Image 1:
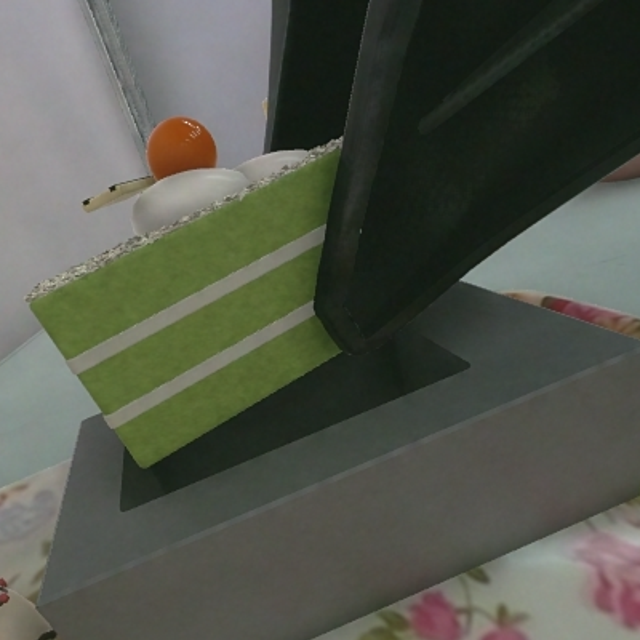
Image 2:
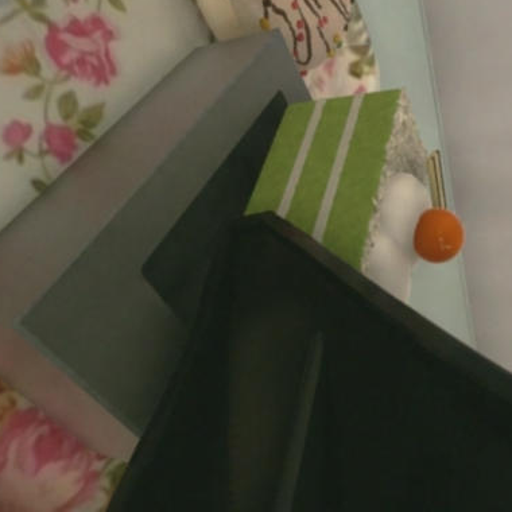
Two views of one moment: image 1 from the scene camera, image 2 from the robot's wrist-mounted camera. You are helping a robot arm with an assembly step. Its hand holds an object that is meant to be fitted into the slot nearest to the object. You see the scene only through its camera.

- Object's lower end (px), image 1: (269, 360)
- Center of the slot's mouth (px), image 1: (276, 398)
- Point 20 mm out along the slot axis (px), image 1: (244, 307)
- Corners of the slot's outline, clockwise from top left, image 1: (125, 422), (388, 315), (476, 365), (119, 514)
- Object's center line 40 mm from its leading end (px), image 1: (179, 160)
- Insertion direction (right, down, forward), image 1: [0.32, 0.83, 0.46]
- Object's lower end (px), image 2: (275, 231)
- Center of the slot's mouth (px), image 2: (251, 212)
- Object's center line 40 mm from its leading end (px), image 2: (434, 229)
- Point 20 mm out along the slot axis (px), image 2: (318, 210)
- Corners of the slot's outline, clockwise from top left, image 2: (280, 88), (323, 174), (216, 363), (137, 271)
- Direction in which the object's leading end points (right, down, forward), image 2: [-0.91, 0.04, 0.41]
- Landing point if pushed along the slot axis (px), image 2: (256, 231)
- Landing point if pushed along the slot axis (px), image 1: (278, 384)

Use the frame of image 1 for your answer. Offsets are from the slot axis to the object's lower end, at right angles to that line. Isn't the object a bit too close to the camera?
No

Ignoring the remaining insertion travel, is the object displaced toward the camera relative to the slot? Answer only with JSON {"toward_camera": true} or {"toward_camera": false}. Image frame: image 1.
{"toward_camera": false}

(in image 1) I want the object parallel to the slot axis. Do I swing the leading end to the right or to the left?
Left

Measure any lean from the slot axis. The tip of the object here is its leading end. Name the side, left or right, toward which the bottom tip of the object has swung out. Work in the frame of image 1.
right

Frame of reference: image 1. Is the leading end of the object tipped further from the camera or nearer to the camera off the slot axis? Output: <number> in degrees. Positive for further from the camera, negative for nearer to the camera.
-3.6

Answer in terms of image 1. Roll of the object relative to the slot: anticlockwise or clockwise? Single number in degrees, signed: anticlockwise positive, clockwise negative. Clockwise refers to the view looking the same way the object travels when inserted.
+10.3

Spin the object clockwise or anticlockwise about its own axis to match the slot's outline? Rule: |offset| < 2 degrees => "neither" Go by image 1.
Clockwise

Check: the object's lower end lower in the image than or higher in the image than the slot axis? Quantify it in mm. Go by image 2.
Lower, 5 mm

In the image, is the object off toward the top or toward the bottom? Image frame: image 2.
Bottom
